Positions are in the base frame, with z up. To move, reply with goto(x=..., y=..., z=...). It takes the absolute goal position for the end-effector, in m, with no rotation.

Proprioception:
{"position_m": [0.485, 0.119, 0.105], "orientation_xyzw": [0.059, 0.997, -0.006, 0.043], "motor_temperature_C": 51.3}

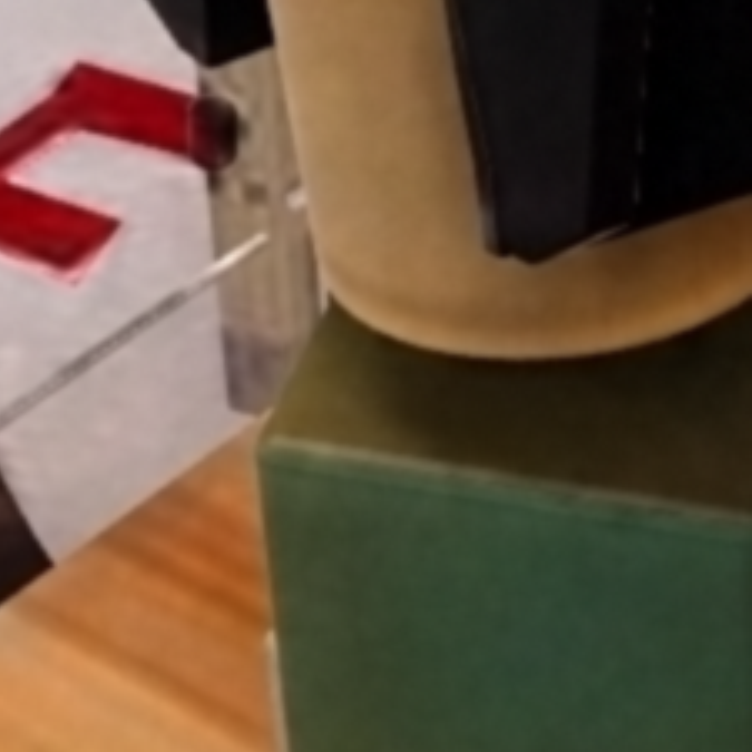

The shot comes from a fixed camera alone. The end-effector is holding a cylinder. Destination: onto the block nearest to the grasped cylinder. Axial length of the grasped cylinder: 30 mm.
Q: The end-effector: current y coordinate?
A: 0.119 m

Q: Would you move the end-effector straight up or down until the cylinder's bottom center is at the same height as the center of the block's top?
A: goto(x=0.485, y=0.119, z=0.096)

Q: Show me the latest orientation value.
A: [0.059, 0.997, -0.006, 0.043]
